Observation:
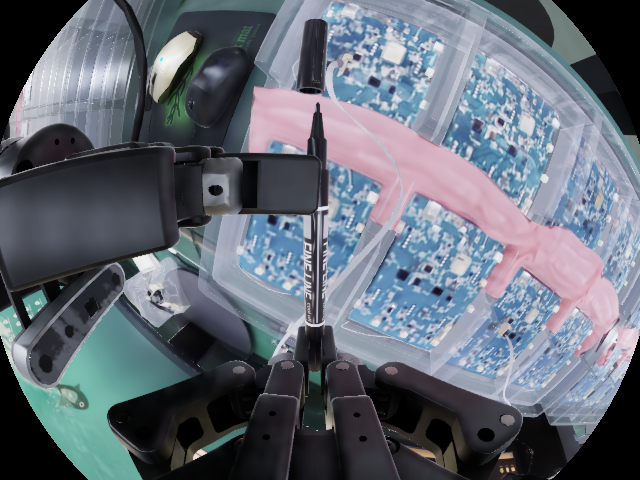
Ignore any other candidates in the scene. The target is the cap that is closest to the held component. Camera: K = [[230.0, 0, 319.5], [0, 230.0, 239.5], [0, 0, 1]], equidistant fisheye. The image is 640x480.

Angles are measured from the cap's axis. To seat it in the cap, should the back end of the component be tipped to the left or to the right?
left

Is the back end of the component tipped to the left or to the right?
right

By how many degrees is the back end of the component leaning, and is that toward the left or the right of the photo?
3°, toward the right.

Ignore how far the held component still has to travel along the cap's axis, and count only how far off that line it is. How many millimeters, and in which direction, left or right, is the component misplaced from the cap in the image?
3.2 mm, right
